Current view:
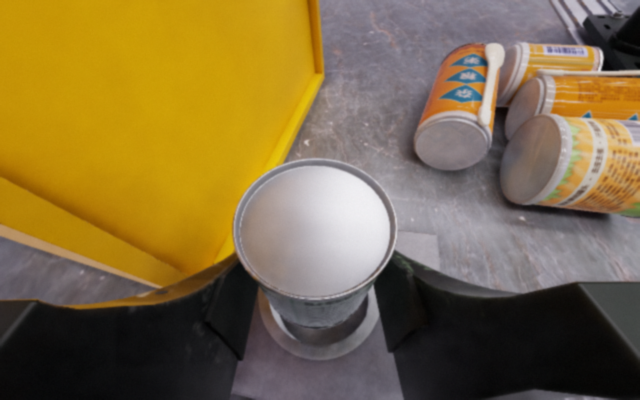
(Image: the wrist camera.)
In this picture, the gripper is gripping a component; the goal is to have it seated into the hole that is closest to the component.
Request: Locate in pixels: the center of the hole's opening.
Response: [319, 285]

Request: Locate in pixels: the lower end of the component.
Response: [316, 270]

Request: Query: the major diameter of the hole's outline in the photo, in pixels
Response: 108 px

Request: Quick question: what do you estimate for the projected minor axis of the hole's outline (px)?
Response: 102 px

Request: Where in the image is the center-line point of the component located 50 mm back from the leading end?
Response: [315, 232]

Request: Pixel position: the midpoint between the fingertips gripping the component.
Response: [316, 237]

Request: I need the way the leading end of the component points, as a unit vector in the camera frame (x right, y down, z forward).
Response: [-0.01, 0.60, 0.80]

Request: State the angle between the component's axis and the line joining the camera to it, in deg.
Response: 20 degrees

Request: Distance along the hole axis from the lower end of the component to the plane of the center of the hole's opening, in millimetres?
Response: Unclear when looking along the axis: roughly 5 to 23 mm. A side view would help.

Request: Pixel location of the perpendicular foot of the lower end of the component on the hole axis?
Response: [316, 277]

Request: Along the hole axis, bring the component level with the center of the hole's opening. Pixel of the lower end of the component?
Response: [318, 278]

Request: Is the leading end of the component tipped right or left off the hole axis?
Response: left

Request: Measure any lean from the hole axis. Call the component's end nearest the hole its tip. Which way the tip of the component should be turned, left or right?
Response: It should be turned to the right.

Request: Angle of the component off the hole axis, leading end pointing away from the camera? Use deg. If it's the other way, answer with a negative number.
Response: -1

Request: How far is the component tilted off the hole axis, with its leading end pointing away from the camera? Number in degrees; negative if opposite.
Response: -1

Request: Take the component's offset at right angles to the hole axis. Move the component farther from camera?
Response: No

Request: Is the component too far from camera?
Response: Yes
